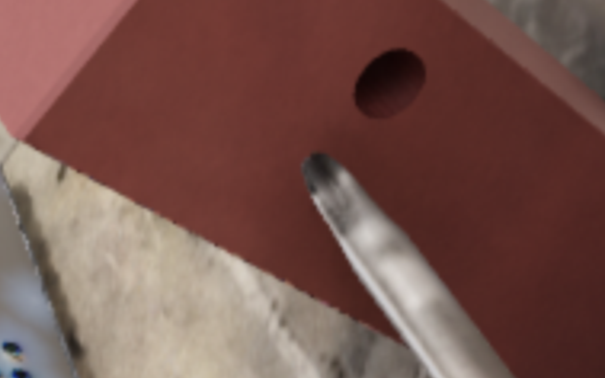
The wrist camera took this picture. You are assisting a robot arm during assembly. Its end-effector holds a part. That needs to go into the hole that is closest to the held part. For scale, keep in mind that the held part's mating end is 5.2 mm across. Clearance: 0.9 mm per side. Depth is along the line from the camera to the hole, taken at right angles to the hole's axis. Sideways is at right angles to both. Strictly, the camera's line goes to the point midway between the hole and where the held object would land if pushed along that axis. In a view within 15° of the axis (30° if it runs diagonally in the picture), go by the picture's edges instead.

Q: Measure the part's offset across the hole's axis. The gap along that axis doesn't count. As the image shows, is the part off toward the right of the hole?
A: No
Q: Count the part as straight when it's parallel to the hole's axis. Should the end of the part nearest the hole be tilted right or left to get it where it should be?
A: left
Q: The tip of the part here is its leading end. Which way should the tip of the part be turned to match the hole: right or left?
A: Left
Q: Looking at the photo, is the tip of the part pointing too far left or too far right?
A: It's pointing too far right.
